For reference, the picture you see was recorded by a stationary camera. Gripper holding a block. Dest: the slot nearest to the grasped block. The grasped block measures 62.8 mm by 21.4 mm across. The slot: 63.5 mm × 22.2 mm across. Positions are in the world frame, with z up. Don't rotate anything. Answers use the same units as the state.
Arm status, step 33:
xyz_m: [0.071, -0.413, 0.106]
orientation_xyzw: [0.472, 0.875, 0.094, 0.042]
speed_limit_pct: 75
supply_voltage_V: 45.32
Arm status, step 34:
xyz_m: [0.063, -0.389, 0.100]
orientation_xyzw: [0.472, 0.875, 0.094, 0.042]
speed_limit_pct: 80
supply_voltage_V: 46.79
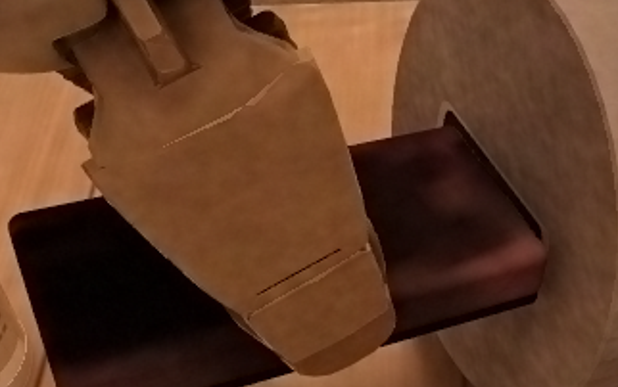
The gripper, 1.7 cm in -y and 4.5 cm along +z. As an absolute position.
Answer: [0.063, -0.406, 0.145]
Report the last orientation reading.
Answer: [0.472, 0.875, 0.094, 0.042]
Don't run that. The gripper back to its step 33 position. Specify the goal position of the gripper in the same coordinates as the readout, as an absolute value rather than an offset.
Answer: [0.071, -0.413, 0.106]
